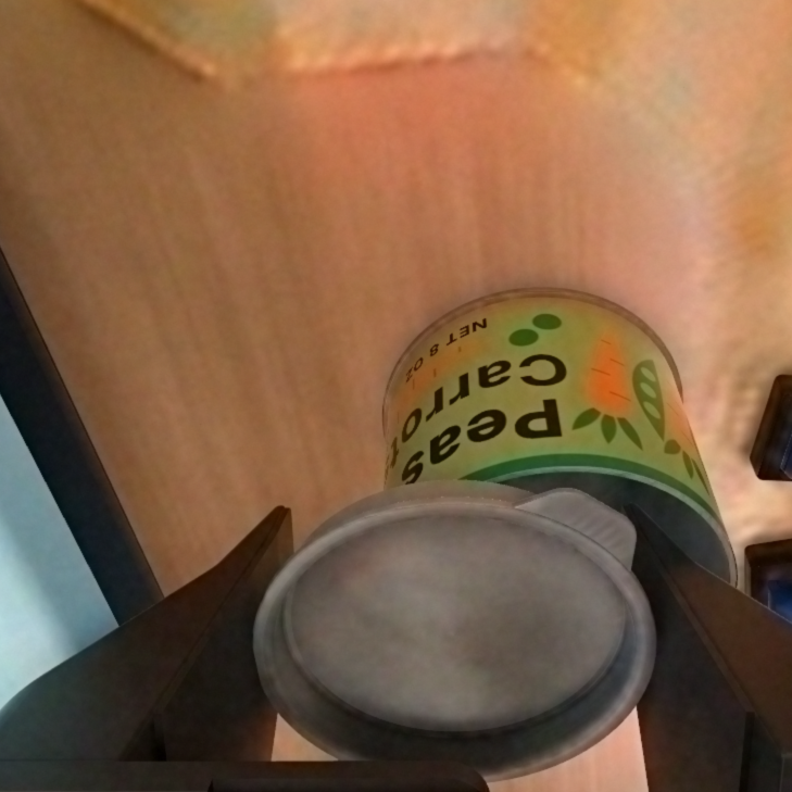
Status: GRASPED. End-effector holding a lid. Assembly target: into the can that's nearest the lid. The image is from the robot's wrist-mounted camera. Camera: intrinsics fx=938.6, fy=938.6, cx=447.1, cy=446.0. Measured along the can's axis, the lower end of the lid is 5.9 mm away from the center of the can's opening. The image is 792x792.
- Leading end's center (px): (454, 618)
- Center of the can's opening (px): (555, 602)
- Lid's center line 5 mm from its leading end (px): (454, 639)
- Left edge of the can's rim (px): (384, 614)
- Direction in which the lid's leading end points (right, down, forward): [0.00, -0.57, 0.82]
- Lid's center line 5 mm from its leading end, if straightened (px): (454, 641)
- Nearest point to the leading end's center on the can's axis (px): (559, 628)
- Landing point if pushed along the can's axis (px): (453, 592)

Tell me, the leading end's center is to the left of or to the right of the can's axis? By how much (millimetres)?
Left, 17.8 mm

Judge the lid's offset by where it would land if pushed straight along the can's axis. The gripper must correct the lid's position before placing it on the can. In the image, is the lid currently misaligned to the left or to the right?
To the left

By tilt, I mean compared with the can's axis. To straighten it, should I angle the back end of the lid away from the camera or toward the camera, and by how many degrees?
Away from the camera, 5 degrees

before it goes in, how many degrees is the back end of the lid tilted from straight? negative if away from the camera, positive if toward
+5°

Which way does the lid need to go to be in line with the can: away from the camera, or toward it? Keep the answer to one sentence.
It needs to go away from the camera.
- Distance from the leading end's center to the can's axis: 18.4 mm
